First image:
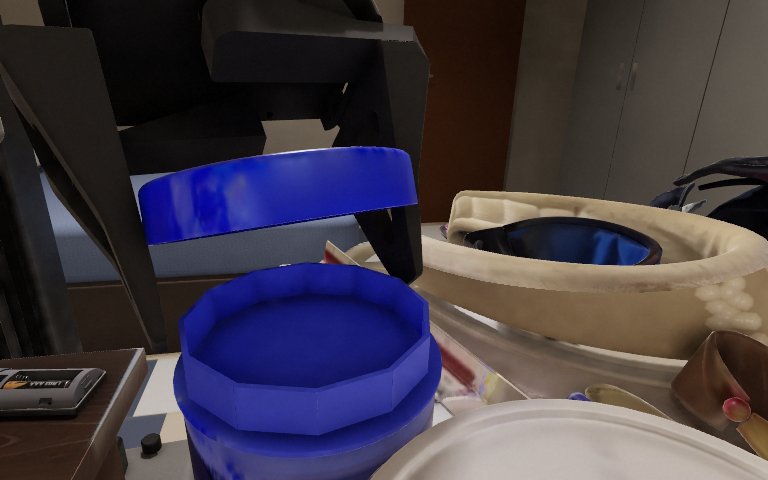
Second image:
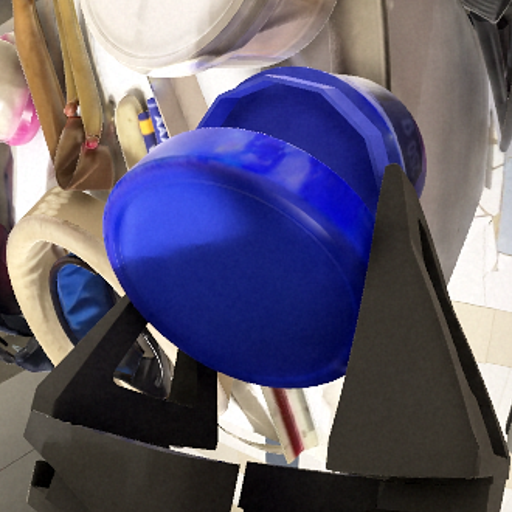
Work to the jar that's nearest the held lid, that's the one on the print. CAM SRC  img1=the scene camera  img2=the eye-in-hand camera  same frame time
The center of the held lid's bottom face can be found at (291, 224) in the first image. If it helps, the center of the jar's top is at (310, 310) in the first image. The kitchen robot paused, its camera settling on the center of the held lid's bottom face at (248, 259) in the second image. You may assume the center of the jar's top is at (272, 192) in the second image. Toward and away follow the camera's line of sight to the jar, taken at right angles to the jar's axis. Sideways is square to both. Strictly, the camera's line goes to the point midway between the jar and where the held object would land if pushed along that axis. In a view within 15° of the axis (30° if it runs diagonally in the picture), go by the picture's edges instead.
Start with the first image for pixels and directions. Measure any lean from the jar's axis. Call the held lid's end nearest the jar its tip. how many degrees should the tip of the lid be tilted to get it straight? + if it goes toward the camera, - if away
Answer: -18.8°

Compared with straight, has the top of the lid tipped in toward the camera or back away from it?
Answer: It has tipped 18.8 degrees back away from the camera.

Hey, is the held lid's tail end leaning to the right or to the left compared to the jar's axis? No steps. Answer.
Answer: left

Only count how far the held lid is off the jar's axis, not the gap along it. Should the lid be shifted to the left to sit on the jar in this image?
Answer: No

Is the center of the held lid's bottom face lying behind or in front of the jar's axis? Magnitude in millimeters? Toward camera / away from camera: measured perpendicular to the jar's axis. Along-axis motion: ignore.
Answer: behind, 13.3 mm

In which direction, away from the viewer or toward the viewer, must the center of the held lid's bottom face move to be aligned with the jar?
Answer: toward
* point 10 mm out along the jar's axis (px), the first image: (309, 278)
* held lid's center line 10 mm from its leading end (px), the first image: (285, 190)
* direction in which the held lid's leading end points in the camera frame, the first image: [0.15, 0.99, 0.06]
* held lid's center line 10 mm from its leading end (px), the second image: (232, 285)
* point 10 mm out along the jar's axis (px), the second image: (255, 199)
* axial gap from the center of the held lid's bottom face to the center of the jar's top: 21.6 mm
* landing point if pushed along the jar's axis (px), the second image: (286, 236)
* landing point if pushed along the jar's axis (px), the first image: (294, 290)

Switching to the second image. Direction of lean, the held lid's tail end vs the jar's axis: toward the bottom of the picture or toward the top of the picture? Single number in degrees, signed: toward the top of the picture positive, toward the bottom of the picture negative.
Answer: -19.8

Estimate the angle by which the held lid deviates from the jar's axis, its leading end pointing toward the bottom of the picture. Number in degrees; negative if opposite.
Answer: -19.8
